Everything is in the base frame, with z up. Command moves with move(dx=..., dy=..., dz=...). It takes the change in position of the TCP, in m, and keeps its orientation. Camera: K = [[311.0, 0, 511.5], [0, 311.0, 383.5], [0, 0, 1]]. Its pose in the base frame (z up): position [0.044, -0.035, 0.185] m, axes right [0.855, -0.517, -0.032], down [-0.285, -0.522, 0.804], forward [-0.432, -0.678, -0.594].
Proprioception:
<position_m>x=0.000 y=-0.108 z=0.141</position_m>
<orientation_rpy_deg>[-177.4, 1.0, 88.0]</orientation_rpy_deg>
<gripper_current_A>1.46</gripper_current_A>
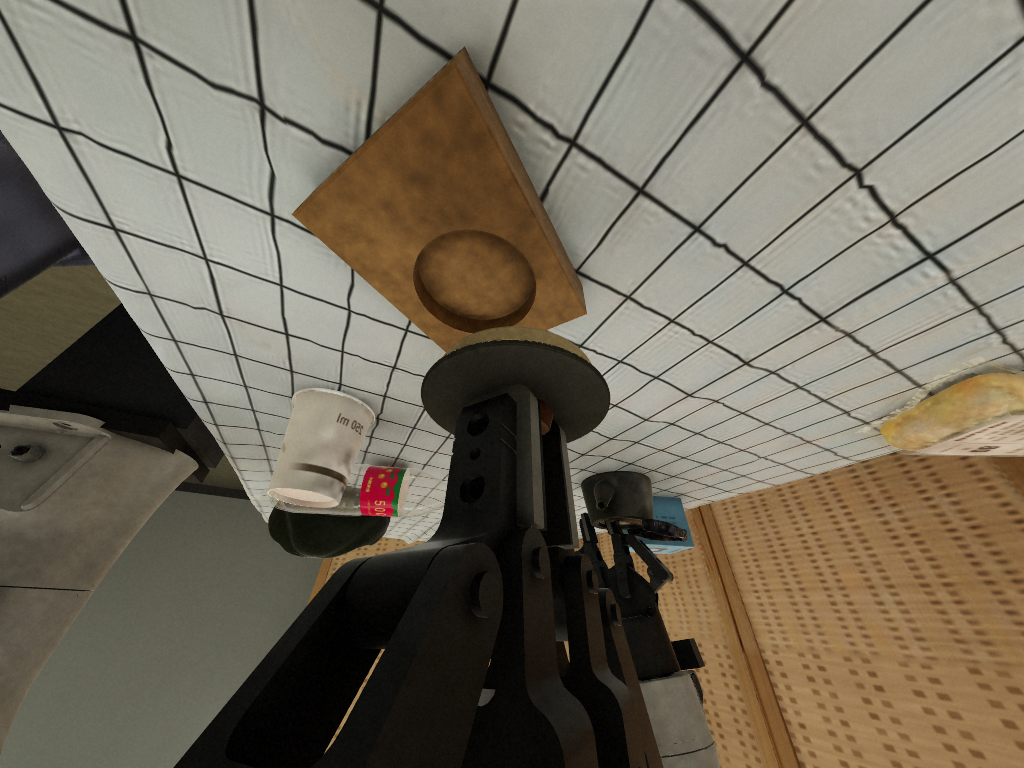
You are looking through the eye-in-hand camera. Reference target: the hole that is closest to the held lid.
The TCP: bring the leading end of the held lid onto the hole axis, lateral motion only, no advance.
move(dx=-0.025, dy=0.001, dz=0.000)
